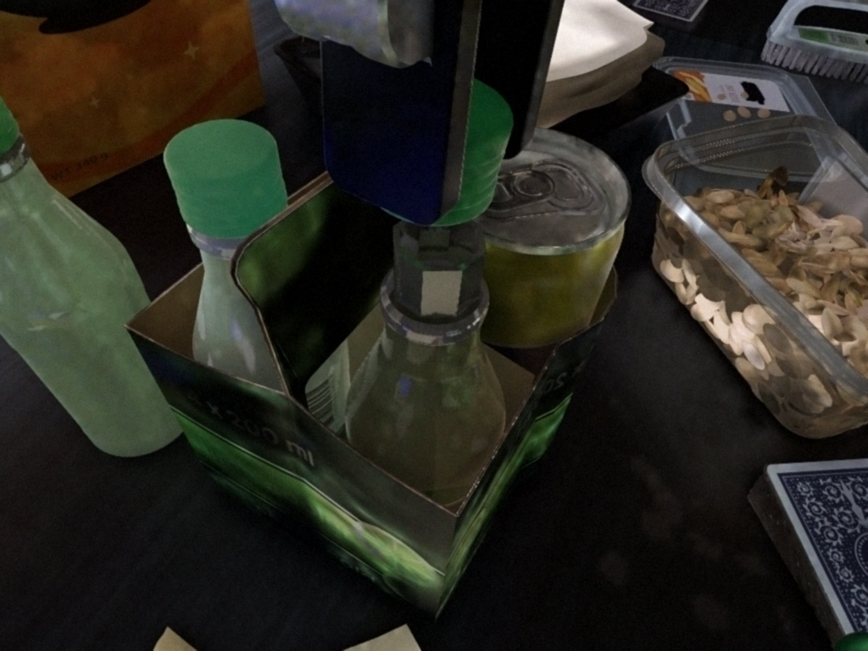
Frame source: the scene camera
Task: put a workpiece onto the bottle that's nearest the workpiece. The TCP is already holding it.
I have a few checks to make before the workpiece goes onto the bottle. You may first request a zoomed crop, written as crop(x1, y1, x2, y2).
crop(280, 130, 540, 390)
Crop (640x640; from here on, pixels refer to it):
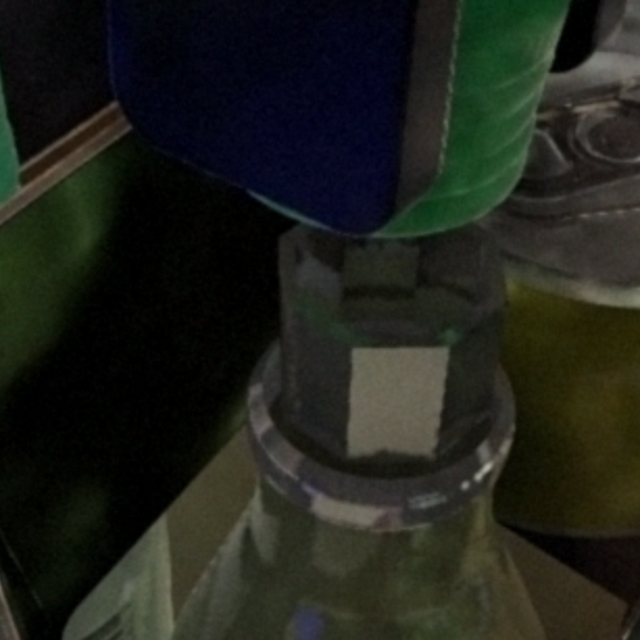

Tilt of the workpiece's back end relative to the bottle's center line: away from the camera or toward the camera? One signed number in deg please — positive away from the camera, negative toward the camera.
2

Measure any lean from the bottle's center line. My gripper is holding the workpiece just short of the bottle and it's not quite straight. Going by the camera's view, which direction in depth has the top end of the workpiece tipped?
Away from the camera

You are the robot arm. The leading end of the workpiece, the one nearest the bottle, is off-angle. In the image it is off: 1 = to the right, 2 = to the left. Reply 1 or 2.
2

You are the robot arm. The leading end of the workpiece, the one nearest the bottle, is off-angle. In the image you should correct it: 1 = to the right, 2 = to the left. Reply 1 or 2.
1

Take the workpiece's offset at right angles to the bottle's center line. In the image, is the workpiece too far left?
Yes

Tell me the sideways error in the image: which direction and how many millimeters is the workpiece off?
Left, 4 mm

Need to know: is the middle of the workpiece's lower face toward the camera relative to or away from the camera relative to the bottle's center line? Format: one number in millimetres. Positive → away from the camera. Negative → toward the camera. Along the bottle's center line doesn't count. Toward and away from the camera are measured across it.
-1

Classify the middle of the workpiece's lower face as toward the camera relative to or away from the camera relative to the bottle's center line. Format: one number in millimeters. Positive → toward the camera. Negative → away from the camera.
1
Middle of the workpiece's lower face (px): (356, 142)
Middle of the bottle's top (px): (392, 267)
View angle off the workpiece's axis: 55 deg
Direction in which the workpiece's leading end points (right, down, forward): [-0.18, 0.65, 0.74]
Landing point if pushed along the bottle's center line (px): (349, 272)
